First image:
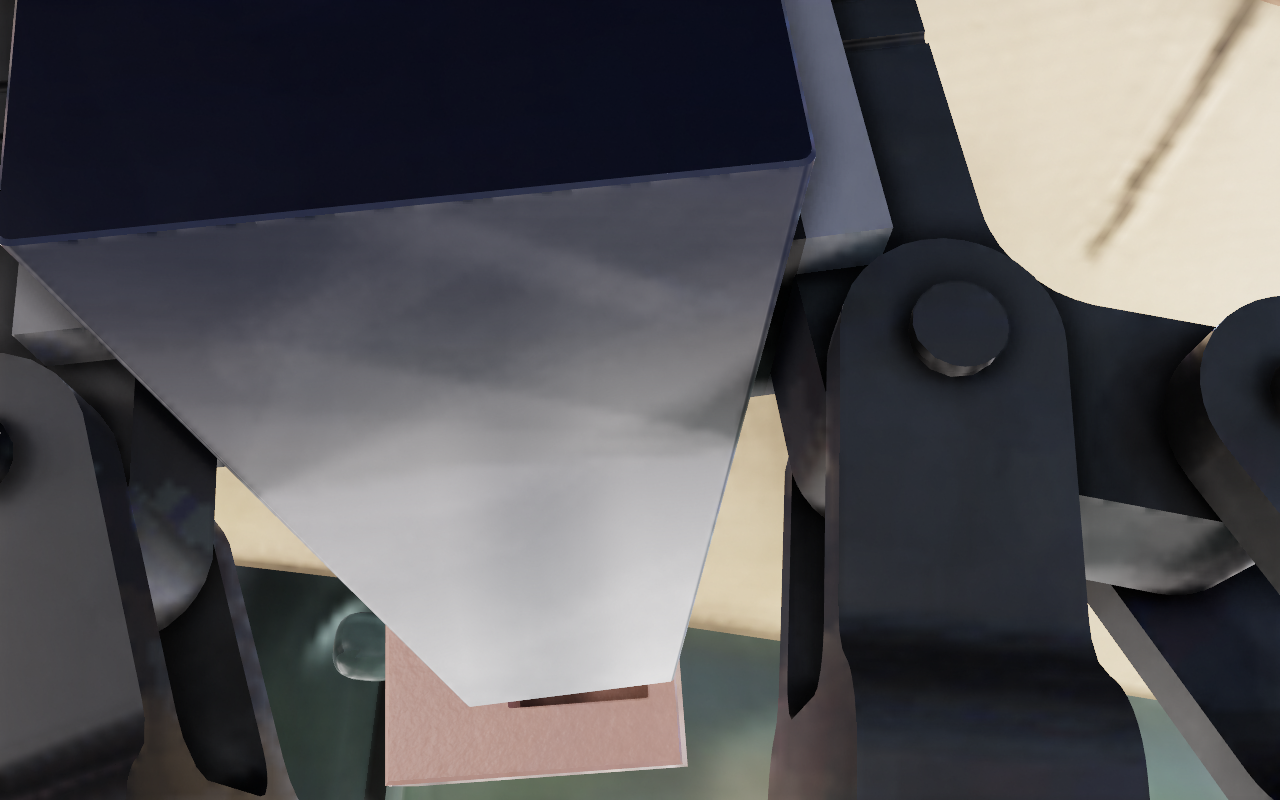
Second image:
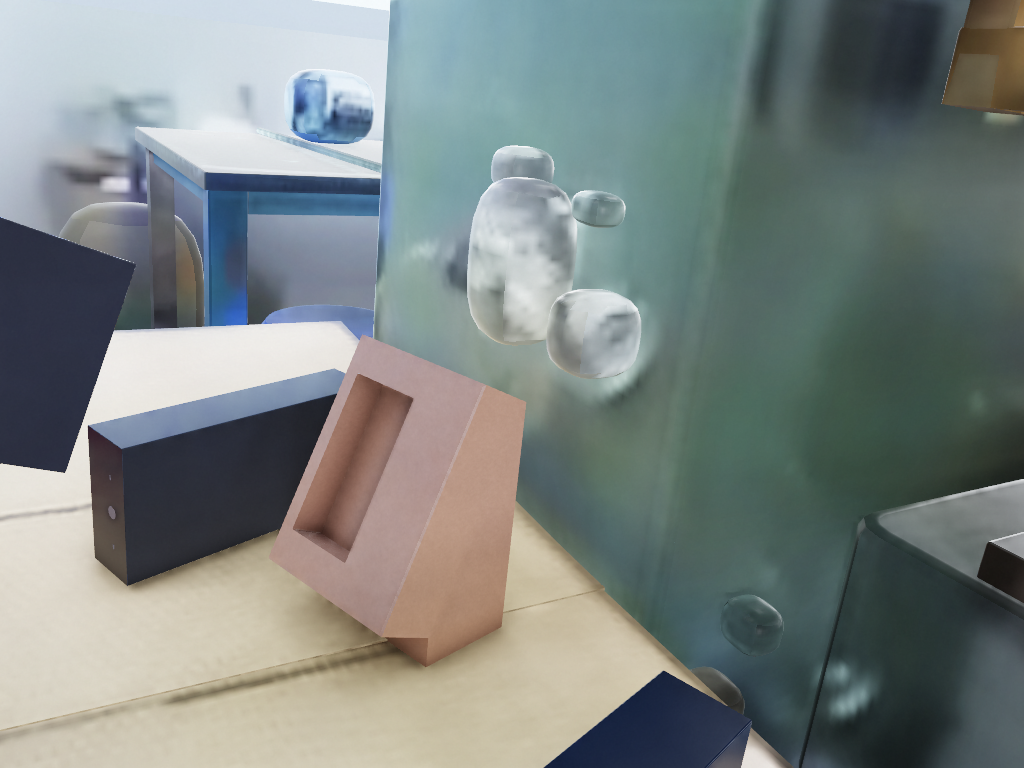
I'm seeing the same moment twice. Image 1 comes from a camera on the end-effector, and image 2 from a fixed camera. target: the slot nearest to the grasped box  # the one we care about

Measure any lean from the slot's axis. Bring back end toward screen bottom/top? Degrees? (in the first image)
Toward screen bottom, 3.1°

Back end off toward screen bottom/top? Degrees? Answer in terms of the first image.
Toward screen top, 3.1°

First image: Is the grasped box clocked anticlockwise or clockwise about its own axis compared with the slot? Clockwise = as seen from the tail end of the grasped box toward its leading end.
anticlockwise

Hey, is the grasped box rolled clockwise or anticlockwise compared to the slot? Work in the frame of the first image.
anticlockwise

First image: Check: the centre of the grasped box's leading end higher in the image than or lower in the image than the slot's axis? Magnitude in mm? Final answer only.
lower, 10.8 mm

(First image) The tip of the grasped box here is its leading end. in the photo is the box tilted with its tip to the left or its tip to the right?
left

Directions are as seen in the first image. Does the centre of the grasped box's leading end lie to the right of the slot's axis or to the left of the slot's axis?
right

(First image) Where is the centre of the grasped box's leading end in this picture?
[549, 475]

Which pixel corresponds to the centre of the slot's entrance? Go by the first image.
[570, 558]

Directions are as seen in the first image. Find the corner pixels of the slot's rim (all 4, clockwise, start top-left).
[499, 430], [629, 419], [648, 697], [507, 708]

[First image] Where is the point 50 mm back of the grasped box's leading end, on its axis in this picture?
[526, 362]

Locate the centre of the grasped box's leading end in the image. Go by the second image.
[82, 358]

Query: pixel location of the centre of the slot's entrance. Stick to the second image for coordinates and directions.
[351, 465]

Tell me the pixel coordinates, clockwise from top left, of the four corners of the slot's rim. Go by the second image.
[357, 373], [414, 398], [345, 563], [292, 529]

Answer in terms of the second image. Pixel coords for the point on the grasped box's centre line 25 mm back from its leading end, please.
[9, 340]

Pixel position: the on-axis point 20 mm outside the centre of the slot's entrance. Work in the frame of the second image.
[321, 458]

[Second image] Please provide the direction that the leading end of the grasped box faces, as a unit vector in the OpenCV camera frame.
[0.62, 0.22, 0.75]

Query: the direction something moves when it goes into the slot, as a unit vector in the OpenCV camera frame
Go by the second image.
[0.54, 0.24, 0.81]

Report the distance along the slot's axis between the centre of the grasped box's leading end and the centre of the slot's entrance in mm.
135.2 mm

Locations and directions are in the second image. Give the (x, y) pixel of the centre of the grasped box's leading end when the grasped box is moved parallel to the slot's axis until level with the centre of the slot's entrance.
[341, 432]

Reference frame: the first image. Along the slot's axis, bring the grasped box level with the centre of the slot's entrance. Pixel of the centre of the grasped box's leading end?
[622, 595]

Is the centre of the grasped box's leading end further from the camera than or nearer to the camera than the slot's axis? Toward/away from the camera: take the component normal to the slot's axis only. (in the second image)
further

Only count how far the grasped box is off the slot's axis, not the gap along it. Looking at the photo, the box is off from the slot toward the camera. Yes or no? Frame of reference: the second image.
No
